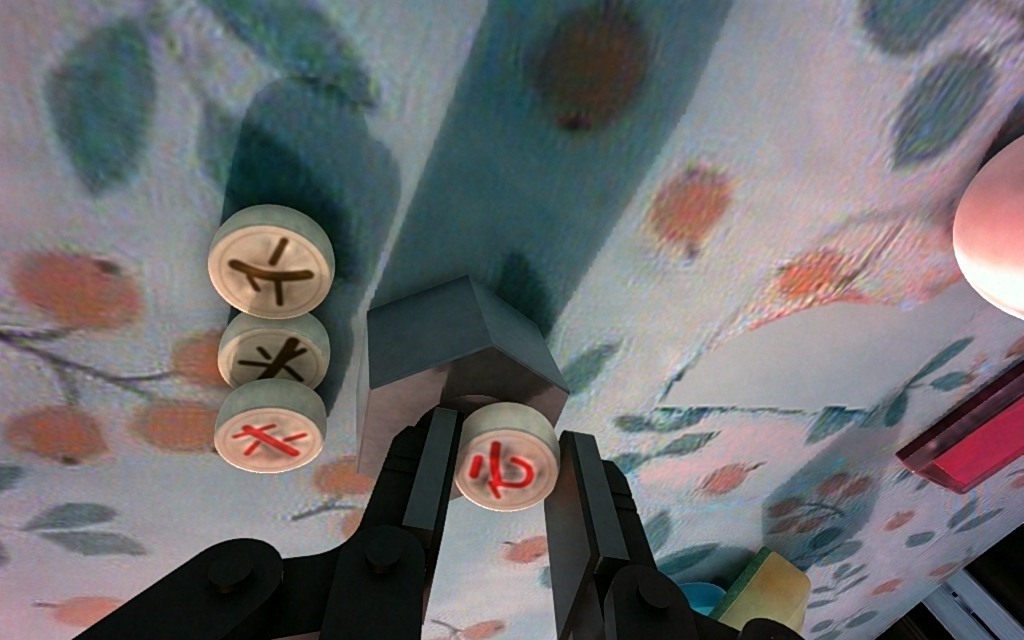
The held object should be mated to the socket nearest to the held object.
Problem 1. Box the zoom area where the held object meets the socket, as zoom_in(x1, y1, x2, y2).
zoom_in(350, 280, 660, 590)
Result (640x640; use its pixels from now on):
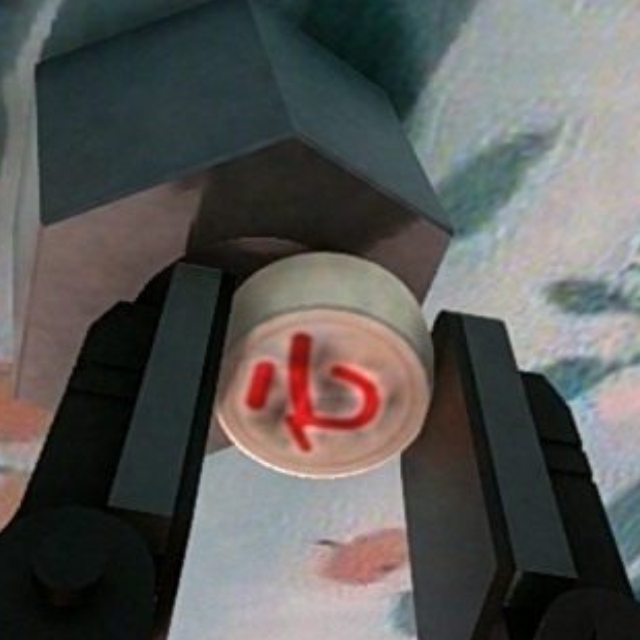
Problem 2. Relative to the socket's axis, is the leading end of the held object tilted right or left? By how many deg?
right, 12°
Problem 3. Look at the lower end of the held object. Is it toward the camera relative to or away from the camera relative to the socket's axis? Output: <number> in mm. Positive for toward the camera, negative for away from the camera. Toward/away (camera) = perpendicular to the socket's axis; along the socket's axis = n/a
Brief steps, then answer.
Leading end at (323, 337), socket at (237, 317)
Gap along the axis ≈ 5.0 mm
Pushed straight in, it lands at (313, 305)
Its miss has a component of 10.1 px away from the camera
Scale that way ≈ 5.45 px/mm
Offset = 10.1 / 5.45 = 1.9 mm
Final answer: -1.9
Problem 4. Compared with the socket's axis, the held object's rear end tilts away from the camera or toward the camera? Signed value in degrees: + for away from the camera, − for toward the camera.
-15
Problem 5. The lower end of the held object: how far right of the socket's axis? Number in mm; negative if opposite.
9.1
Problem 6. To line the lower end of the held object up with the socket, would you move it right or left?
left
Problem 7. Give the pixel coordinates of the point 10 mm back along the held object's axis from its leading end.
(322, 395)
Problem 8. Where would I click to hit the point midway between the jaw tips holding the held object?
(322, 396)
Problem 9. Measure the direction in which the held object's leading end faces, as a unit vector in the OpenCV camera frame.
[0.00, -0.40, 0.92]
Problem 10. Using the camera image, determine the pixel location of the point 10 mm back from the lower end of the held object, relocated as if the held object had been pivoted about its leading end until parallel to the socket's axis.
(345, 407)
